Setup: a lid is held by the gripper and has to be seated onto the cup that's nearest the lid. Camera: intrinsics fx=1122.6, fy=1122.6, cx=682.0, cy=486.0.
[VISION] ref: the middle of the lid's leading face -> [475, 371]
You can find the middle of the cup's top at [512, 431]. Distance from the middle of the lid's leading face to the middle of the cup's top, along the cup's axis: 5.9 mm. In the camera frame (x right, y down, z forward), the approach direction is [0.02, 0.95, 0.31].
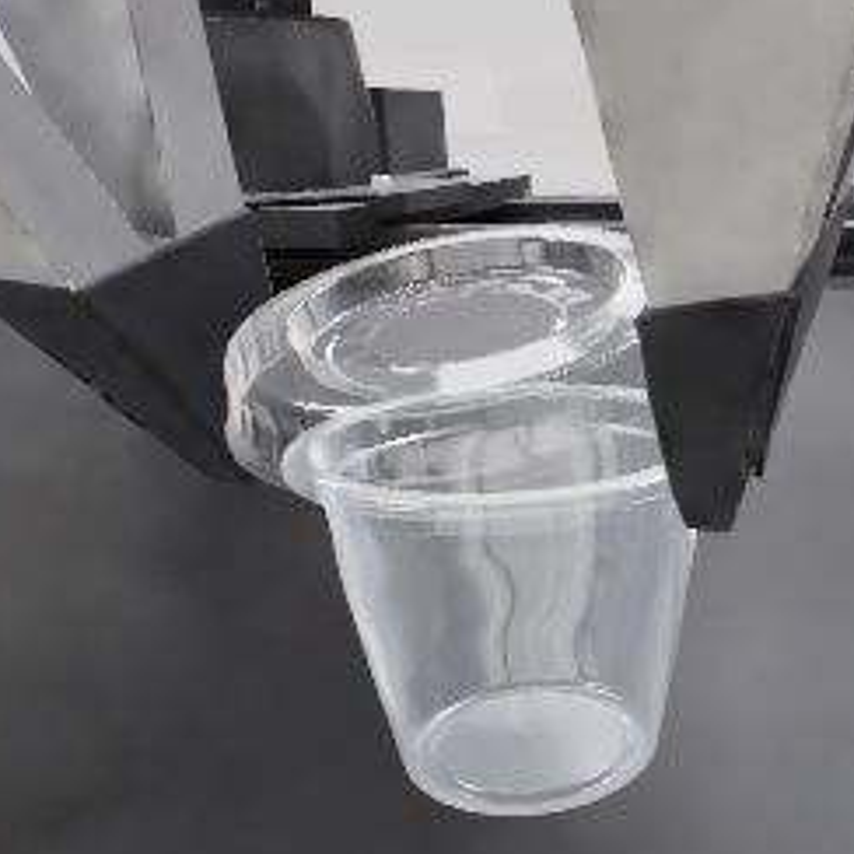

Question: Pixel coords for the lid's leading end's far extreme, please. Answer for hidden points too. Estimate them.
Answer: [466, 288]

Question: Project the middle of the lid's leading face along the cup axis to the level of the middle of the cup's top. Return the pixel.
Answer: [479, 429]

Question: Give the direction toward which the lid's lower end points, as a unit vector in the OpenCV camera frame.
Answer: [0.11, 0.85, 0.52]

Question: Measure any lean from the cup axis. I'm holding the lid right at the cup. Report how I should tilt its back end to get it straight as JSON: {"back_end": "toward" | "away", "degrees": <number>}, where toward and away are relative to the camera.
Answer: {"back_end": "away", "degrees": 12.1}

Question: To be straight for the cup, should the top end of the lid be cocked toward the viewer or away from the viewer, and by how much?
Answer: Away from the viewer, 12.1°

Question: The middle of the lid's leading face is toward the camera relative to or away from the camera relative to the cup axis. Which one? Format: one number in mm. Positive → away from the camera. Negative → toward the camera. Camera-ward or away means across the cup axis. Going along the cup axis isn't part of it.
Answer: 1

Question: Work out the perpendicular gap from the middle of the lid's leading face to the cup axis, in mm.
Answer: 3 mm
